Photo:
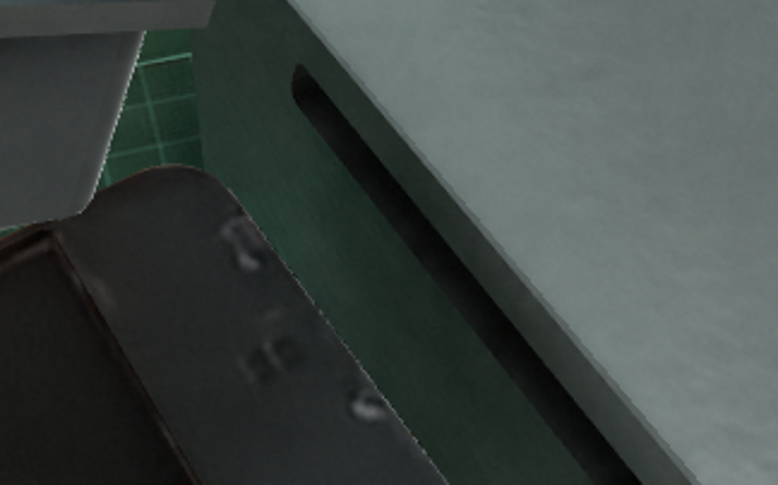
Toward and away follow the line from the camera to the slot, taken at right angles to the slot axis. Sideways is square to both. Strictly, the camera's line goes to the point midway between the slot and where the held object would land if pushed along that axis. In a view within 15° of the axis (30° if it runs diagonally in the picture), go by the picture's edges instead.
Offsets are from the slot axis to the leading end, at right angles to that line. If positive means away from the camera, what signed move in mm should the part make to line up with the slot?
-6 mm

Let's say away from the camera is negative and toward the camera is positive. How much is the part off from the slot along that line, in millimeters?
-6 mm
